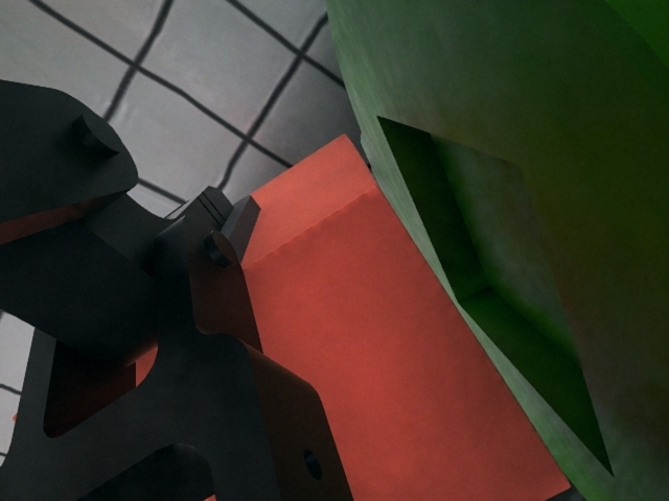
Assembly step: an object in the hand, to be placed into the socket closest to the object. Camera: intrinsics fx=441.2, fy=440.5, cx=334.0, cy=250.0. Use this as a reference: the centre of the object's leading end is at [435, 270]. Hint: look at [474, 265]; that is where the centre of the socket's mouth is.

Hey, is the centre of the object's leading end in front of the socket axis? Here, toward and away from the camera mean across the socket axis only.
Yes

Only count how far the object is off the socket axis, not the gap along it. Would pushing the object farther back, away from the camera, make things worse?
No

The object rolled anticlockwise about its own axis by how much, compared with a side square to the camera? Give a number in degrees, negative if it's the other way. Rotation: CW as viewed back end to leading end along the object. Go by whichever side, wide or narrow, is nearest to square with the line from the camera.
-28.1

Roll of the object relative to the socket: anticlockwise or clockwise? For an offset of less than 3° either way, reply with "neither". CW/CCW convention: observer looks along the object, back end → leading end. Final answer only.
Anticlockwise

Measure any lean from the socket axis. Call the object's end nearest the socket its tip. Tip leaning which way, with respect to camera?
Toward the camera.

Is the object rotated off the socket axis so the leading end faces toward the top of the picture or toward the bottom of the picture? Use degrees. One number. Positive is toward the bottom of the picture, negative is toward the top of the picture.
-2.8
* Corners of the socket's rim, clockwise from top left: [374, 113], [520, 165], [615, 479], [457, 302]
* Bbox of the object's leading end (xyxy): [344, 128, 574, 487]
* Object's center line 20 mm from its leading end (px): [362, 314]
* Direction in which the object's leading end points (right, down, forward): [0.83, -0.53, -0.17]
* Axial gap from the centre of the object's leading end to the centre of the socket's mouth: 10.0 mm
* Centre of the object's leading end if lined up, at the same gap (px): [438, 284]
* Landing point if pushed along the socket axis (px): [473, 250]
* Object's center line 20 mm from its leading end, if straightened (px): [359, 311]
